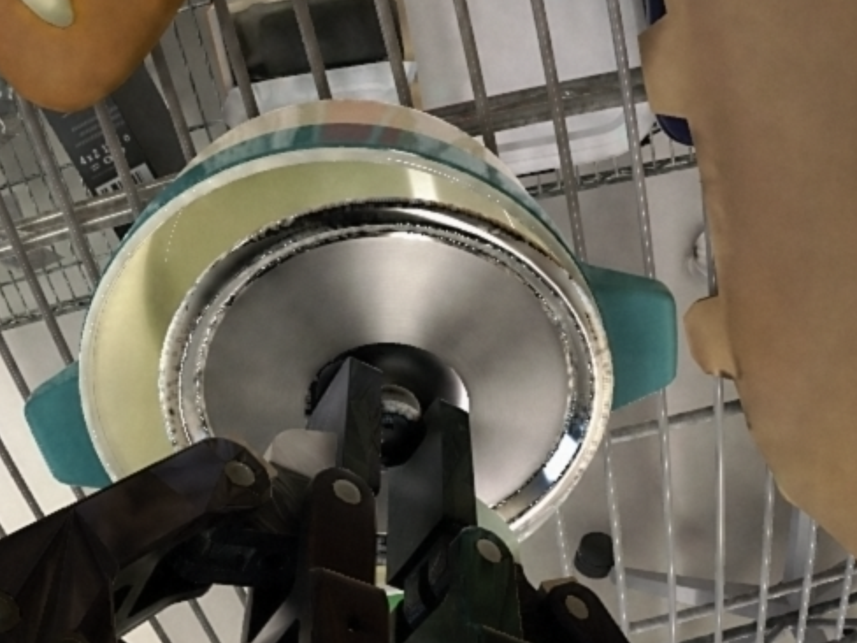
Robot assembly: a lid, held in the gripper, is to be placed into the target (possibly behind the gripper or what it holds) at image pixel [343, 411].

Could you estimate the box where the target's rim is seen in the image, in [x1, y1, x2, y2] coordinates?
[88, 162, 596, 593]
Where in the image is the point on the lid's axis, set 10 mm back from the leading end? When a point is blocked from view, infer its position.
[386, 428]
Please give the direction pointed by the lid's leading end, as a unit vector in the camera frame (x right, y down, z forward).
[-0.02, -0.55, 0.84]
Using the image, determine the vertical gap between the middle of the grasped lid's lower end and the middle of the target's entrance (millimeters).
7.1 mm
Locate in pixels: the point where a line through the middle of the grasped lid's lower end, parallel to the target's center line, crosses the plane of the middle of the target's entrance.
[385, 382]
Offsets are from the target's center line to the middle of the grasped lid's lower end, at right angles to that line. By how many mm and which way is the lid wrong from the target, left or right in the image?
9.7 mm right
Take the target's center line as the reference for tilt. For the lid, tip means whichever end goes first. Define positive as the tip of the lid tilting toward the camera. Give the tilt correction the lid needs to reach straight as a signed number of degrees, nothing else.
-3.2
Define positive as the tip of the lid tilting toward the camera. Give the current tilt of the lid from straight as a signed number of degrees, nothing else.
3.2
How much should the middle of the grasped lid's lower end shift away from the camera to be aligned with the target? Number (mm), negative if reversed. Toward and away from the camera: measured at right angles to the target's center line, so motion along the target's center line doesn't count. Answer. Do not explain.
8.1
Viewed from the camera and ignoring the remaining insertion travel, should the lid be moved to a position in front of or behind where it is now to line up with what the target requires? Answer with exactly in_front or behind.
behind
